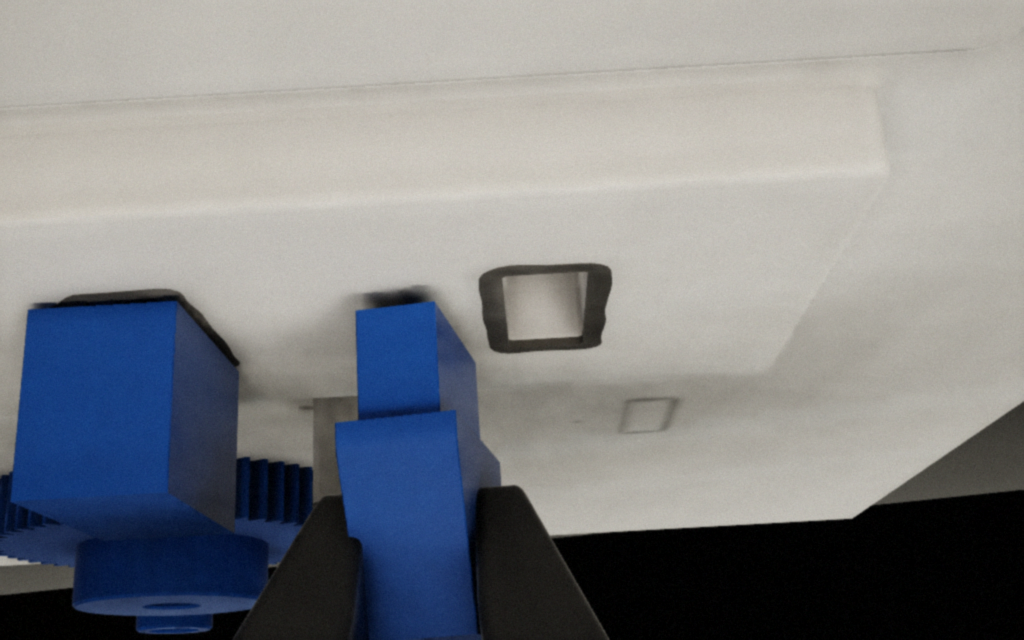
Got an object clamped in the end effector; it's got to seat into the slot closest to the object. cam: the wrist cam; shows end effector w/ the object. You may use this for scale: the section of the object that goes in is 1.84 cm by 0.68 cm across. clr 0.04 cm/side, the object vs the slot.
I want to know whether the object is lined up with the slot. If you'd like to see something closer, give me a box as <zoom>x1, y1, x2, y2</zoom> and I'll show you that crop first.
<zoom>140, 80, 700, 640</zoom>
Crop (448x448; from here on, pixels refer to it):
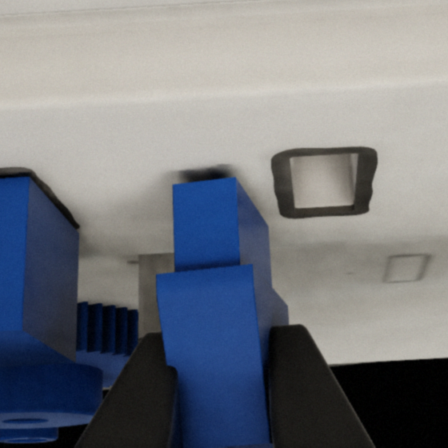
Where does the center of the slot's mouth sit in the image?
(324, 186)
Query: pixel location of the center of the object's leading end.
(224, 207)
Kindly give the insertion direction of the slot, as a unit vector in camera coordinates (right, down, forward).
[-0.05, -0.94, 0.33]
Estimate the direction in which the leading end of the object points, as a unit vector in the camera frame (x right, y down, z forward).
[-0.07, -0.94, 0.32]
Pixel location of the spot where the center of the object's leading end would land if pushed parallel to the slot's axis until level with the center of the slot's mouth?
(223, 189)
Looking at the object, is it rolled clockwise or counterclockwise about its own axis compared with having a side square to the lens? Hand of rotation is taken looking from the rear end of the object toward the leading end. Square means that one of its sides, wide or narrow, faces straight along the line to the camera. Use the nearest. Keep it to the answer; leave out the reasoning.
counterclockwise
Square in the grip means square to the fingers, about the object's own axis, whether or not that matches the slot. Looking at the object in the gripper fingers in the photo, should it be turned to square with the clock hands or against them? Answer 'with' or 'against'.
with
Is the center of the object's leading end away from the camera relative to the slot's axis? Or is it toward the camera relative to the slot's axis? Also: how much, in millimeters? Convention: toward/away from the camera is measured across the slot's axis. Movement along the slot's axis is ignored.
0.4 mm toward
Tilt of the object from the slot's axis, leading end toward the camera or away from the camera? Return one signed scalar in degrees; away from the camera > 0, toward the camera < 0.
0
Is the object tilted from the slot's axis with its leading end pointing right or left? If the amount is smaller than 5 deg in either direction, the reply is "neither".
neither
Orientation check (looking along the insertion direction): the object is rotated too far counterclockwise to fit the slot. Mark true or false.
True
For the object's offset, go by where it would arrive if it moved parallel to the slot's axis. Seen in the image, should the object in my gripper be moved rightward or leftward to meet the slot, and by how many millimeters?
Rightward, 11.5 mm
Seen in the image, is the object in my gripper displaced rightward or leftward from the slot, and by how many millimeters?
Leftward, 11.5 mm
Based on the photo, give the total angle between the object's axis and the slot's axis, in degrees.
1
